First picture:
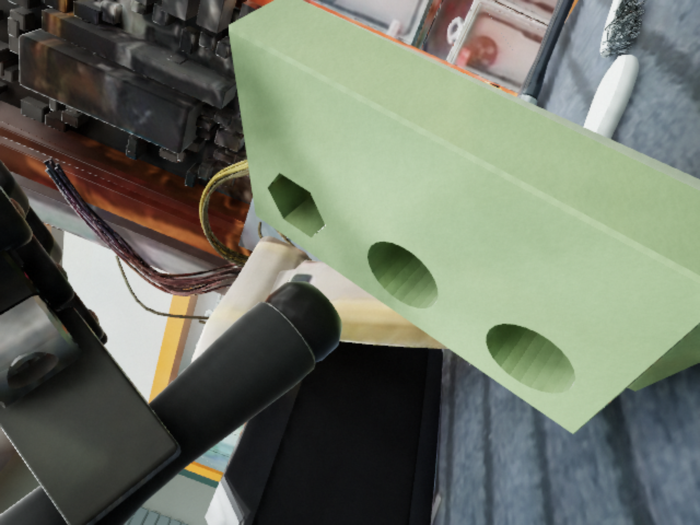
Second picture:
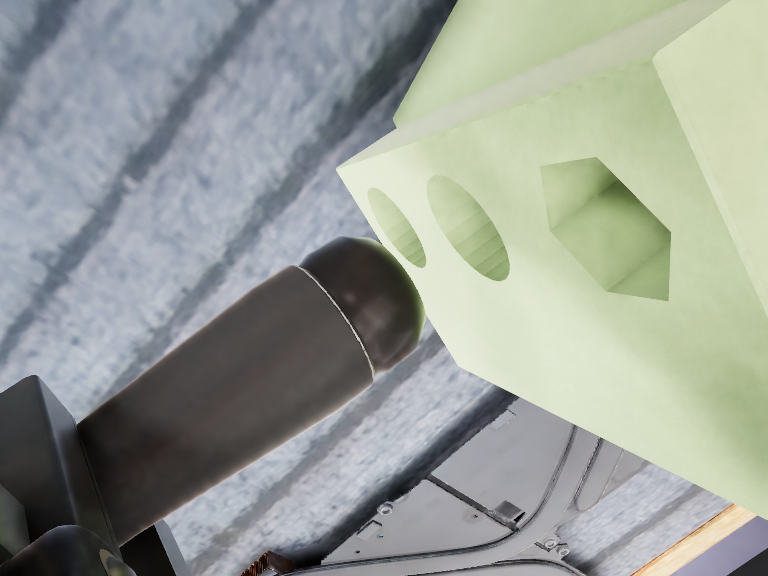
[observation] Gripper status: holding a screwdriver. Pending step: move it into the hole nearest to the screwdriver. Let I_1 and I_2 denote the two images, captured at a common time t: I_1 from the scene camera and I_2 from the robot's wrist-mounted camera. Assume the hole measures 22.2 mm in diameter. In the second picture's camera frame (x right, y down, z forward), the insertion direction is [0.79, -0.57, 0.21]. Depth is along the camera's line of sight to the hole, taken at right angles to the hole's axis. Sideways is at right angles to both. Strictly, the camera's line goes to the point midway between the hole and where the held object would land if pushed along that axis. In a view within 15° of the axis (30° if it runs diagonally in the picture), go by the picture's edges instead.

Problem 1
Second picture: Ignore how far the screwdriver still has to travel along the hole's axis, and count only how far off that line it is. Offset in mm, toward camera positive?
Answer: 11 mm
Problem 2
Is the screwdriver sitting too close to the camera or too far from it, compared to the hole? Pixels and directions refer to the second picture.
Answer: Too close
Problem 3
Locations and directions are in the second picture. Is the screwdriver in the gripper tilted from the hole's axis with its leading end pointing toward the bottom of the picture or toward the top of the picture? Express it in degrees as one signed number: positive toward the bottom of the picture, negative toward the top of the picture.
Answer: 1
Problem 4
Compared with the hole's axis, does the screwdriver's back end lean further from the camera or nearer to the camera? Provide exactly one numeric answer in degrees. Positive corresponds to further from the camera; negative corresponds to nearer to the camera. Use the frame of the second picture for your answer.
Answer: -7
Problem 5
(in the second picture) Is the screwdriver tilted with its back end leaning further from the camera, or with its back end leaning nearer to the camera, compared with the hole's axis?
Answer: Nearer
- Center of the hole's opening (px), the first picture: (401, 275)
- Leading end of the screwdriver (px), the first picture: (324, 302)
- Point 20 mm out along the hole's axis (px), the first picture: (353, 327)
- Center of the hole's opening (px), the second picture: (466, 229)
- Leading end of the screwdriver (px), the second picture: (399, 277)
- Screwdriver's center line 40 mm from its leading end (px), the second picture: (164, 439)
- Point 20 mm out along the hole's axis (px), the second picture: (375, 294)
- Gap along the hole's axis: 18 mm
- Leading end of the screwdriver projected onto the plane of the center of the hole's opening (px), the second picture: (487, 213)
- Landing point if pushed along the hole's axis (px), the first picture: (367, 260)
